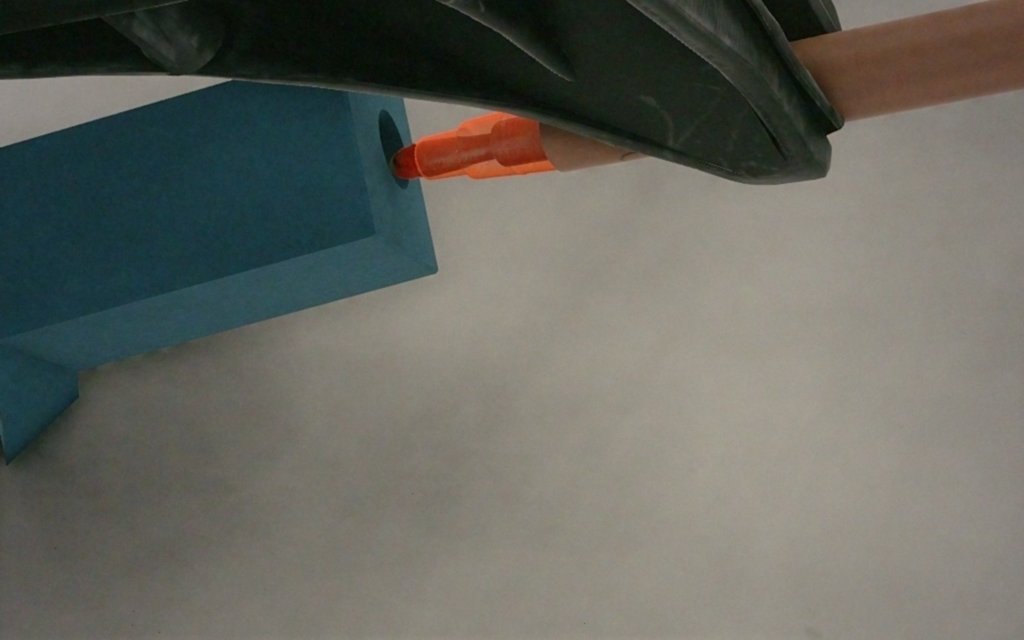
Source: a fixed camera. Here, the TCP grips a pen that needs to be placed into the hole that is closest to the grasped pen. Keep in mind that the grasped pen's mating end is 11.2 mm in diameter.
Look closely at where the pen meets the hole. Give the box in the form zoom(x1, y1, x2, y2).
zoom(300, 30, 610, 340)
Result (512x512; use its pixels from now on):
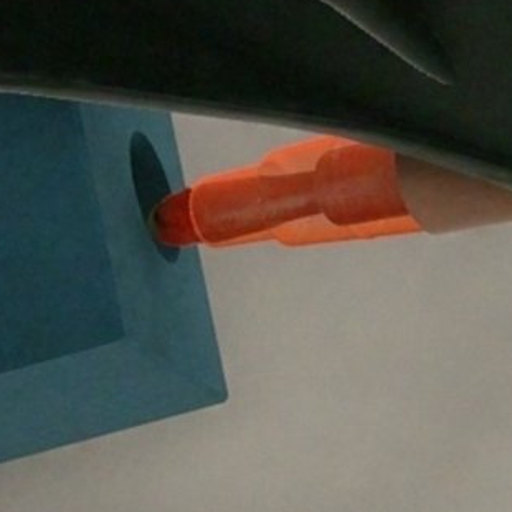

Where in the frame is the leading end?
[149, 227]

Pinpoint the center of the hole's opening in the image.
[155, 197]

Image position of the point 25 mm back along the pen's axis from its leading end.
[407, 176]

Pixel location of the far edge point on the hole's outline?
[171, 192]

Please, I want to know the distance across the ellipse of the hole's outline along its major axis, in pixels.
138 px

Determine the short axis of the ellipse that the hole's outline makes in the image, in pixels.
35 px

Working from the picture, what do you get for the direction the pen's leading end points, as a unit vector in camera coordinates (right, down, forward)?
[-0.87, 0.15, 0.47]

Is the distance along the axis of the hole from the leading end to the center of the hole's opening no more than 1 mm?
yes

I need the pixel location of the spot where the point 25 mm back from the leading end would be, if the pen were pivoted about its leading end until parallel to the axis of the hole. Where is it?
[427, 148]

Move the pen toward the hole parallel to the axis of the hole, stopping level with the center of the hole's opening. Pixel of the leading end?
[142, 229]

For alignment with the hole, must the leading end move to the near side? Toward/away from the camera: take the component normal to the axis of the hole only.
no

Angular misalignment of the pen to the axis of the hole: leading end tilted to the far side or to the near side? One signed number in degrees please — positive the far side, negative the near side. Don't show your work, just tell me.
15.0

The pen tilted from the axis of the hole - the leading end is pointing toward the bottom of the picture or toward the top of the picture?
up

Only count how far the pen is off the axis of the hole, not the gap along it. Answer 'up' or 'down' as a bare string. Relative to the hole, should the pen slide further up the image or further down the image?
up

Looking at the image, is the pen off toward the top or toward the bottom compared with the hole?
It's off toward the bottom of the image.
